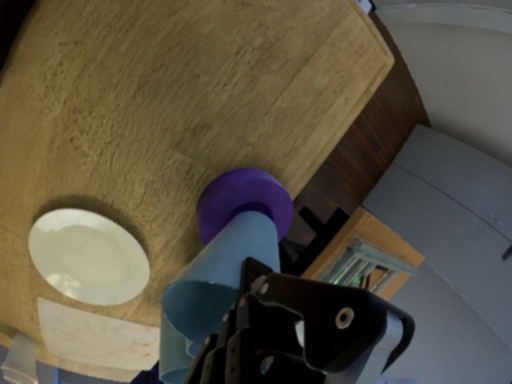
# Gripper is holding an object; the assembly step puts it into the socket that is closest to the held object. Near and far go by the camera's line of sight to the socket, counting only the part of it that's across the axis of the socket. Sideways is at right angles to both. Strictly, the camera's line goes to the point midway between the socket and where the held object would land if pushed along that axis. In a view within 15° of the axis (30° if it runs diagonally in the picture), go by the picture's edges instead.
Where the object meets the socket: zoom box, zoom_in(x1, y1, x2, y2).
zoom_in(190, 170, 370, 350)
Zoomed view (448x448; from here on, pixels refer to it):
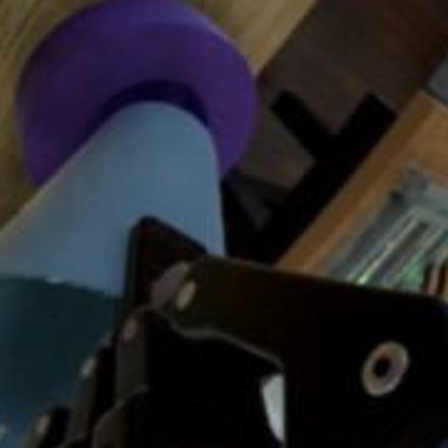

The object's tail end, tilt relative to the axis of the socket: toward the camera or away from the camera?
Toward

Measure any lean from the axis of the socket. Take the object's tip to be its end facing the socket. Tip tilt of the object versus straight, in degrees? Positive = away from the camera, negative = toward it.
+20°

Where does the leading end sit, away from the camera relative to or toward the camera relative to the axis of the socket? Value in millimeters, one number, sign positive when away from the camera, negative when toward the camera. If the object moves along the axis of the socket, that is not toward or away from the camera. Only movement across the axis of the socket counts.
-0.2

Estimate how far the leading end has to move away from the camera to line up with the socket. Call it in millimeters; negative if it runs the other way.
+0.2

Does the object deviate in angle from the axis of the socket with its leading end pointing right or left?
Right

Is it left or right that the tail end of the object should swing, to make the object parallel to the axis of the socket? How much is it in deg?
Right, 24°

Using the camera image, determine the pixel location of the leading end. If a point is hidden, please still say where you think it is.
(157, 153)

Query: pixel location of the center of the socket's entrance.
(147, 136)

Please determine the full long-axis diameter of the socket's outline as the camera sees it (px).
132 px

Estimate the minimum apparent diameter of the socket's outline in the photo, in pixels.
98 px

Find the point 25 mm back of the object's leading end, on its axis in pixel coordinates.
(146, 184)

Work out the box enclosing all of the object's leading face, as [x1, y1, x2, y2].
[101, 100, 216, 200]

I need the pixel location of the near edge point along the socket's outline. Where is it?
(121, 89)

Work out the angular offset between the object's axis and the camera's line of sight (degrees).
33°

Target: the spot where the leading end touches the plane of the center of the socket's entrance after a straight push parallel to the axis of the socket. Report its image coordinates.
(147, 135)

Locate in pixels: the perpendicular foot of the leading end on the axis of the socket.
(157, 153)
